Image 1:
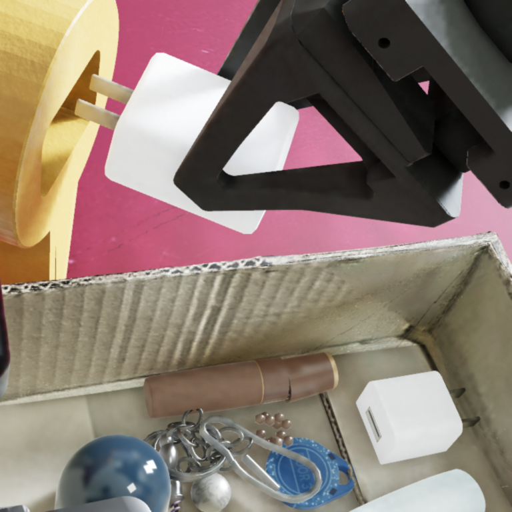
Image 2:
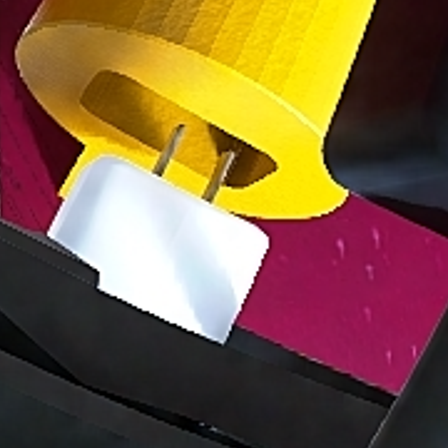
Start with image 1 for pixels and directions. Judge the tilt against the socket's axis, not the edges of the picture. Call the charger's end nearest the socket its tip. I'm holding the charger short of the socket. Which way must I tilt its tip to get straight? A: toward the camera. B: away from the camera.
B

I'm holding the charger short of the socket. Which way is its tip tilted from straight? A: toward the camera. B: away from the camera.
A

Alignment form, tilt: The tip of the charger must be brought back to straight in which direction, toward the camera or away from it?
The tip must be brought back 4° away from the camera.

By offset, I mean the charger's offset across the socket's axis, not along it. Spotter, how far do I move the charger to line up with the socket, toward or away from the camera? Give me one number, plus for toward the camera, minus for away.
-3.2 mm

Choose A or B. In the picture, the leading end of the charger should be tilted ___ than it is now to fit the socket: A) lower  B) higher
A

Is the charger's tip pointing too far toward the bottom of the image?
No

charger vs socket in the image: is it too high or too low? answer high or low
high

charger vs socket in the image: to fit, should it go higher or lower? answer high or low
low

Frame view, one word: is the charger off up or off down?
up
